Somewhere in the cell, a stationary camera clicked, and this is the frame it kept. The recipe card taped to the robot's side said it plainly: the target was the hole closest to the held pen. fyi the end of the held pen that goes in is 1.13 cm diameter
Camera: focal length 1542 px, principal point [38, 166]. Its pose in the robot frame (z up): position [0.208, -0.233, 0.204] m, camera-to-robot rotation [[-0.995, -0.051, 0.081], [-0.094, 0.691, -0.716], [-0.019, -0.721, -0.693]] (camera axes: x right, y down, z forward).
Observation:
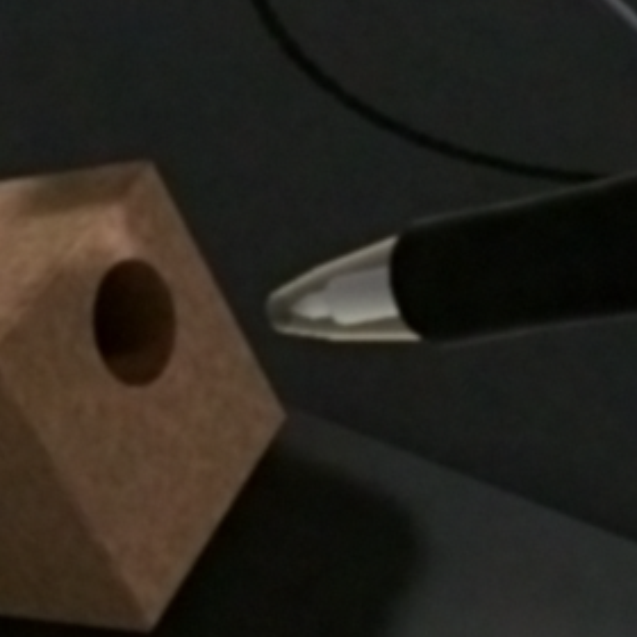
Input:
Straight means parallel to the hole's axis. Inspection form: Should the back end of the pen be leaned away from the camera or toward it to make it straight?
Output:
The back end should be leaned 5° away from the camera.
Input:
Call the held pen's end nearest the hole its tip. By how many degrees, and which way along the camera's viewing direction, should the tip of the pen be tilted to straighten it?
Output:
5° toward the camera
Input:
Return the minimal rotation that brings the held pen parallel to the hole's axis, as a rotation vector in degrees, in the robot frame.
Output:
[-3, -7, 0]
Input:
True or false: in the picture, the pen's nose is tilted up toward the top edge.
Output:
False
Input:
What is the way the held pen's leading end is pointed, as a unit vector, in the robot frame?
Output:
[0.69, -0.32, -0.65]
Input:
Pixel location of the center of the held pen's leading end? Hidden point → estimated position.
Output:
[279, 312]
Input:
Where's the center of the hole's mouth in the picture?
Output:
[135, 322]
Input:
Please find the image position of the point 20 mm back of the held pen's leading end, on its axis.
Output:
[453, 278]
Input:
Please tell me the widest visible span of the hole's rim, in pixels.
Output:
130
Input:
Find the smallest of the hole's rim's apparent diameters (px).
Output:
84
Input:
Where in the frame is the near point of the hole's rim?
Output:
[92, 325]
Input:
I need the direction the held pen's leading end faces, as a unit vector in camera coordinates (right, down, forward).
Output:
[-0.64, 0.21, 0.74]
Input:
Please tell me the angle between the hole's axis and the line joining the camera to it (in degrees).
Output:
50
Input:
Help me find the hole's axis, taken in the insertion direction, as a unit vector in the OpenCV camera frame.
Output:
[-0.72, 0.11, 0.68]
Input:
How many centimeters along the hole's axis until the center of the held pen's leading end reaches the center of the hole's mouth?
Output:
1.83 cm
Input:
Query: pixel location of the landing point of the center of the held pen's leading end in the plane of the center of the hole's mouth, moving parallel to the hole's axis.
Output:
[133, 320]
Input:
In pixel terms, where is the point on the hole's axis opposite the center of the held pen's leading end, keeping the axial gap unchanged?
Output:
[280, 313]
